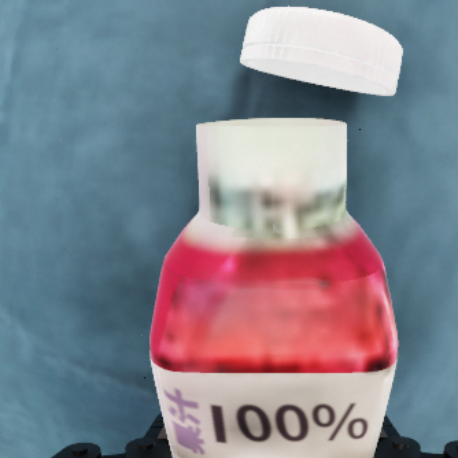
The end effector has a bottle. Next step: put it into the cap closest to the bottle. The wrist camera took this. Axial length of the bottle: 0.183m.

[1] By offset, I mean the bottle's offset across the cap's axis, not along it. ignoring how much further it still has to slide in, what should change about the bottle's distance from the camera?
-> make it farther
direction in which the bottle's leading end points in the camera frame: [-0.02, -0.84, -0.54]
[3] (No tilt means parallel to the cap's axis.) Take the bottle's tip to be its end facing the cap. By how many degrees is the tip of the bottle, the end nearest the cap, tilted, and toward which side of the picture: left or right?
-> 11° to the left
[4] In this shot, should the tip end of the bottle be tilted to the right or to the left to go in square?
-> It should be tilted to the right.
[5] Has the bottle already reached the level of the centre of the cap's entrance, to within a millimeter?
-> no
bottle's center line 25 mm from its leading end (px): [272, 223]
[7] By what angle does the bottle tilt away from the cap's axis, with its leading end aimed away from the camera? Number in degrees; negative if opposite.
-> -4
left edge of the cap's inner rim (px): [248, 62]
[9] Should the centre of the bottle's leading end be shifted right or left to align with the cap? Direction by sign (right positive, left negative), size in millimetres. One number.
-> 8.6
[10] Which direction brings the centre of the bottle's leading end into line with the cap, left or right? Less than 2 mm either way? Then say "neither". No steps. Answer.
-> right
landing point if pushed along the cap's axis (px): [283, 61]
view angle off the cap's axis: 83°
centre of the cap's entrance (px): [317, 75]
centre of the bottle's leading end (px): [271, 119]
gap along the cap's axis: 13.9 mm
